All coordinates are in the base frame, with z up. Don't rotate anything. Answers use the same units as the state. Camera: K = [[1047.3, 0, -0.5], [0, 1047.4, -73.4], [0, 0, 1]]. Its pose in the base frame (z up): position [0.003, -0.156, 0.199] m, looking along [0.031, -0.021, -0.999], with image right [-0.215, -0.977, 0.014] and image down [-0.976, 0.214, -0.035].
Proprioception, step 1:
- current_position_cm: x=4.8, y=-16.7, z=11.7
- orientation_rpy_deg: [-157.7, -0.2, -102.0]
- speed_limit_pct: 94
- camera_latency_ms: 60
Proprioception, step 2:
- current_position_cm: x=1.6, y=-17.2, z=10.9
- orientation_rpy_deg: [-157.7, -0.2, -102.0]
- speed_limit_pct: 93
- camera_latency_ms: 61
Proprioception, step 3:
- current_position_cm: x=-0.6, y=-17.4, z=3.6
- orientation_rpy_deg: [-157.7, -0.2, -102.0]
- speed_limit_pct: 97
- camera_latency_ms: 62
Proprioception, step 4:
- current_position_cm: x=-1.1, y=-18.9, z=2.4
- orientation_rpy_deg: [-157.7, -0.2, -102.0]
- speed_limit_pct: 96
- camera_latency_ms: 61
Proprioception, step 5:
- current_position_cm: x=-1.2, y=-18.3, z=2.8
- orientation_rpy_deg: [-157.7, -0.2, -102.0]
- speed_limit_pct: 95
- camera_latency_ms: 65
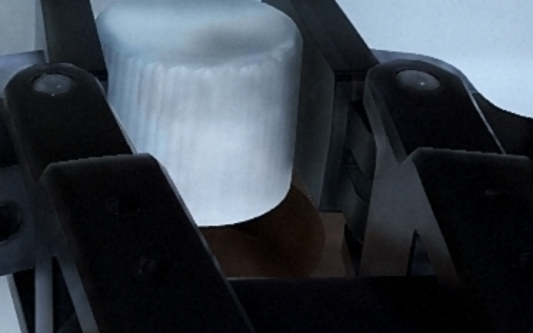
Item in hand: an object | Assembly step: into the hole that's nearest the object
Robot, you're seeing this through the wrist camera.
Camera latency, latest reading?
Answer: 65 ms
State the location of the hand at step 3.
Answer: x=-0.6, y=-17.4, z=3.6
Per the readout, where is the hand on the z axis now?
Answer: 2.8
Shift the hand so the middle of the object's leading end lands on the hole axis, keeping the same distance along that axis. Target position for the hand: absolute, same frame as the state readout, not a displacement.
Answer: x=-1.4, y=-18.8, z=2.9
